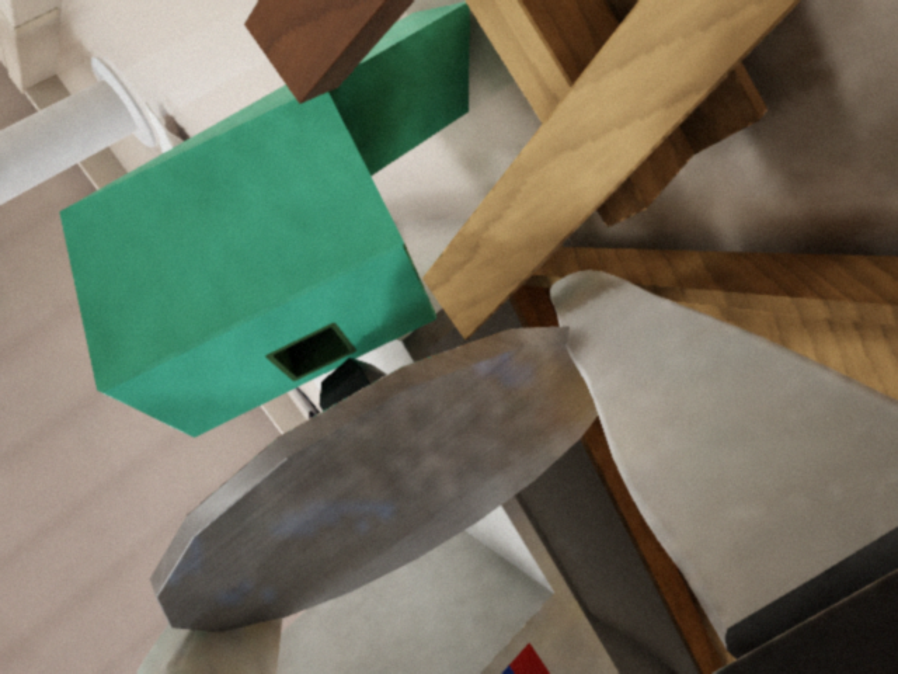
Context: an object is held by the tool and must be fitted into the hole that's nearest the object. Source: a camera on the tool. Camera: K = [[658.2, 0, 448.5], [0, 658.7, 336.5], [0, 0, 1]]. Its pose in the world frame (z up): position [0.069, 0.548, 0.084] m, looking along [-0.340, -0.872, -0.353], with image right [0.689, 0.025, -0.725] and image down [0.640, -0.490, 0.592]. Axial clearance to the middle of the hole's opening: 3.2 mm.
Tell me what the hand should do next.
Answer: Swing the object's back end 5 deg left and 2 deg away from the camera, pivoting on its leading end. Roll it 19 deg clockwise, as seen from its back end. Move the object 4.0 mm left and 5.0 mm toward the camera. Then push it straight in.
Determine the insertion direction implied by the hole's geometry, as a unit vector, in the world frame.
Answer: [-0.94, 0.01, -0.33]
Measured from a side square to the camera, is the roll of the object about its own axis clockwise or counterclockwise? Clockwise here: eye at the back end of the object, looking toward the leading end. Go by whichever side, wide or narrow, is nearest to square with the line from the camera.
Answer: counterclockwise
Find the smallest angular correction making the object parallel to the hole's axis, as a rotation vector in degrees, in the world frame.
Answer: [1, -5, -2]
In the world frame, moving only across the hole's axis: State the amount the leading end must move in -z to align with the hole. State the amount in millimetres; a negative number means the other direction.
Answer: -4.0
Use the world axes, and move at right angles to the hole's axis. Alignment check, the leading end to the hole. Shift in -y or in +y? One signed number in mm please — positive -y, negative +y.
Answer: -4.9
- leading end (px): (346, 372)
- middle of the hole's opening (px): (313, 353)
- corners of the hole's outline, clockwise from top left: (271, 355), (331, 326), (351, 351), (296, 377)
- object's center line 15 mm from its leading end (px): (384, 443)
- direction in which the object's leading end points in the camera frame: [-0.49, -0.75, 0.44]
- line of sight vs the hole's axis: 61 deg
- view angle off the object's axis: 62 deg
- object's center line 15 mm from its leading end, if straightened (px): (377, 447)
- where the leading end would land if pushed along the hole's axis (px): (340, 357)
